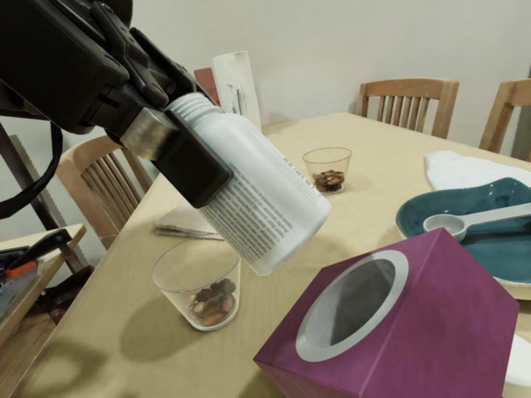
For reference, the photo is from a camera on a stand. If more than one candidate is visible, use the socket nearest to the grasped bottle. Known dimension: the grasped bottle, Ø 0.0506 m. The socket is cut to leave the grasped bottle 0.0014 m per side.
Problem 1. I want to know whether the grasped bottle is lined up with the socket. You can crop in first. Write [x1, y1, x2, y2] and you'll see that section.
[190, 108, 480, 398]
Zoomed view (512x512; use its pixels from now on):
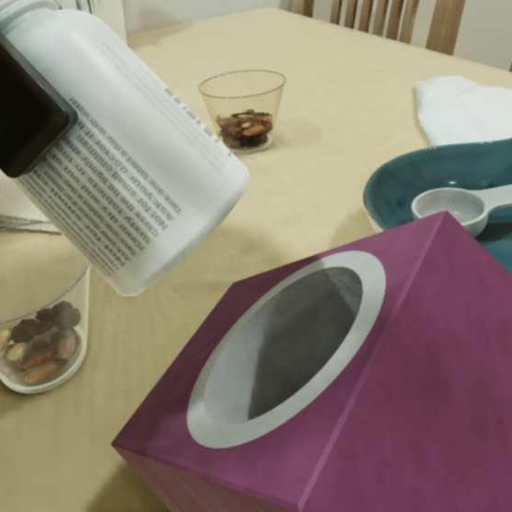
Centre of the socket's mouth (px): (277, 338)
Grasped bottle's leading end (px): (189, 236)
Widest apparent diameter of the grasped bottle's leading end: 174 px
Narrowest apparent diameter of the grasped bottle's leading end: 27 px
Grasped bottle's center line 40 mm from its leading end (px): (92, 136)
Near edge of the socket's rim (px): (313, 377)
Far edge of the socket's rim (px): (253, 312)
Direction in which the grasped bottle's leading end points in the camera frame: [0.70, 0.72, -0.04]
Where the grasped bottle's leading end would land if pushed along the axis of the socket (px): (273, 325)
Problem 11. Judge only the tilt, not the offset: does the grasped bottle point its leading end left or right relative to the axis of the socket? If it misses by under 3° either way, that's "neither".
neither
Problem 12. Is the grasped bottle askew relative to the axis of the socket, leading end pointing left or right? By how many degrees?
Right, 1°
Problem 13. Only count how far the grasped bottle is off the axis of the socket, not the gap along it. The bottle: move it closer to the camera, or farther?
Closer
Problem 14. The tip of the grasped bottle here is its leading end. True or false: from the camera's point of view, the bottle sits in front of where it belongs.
False
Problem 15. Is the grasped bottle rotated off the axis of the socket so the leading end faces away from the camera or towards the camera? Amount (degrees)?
Away, 1°
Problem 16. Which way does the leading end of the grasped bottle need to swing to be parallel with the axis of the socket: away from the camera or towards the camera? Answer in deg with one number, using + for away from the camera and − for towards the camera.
-1
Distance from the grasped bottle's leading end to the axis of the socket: 8.1 mm
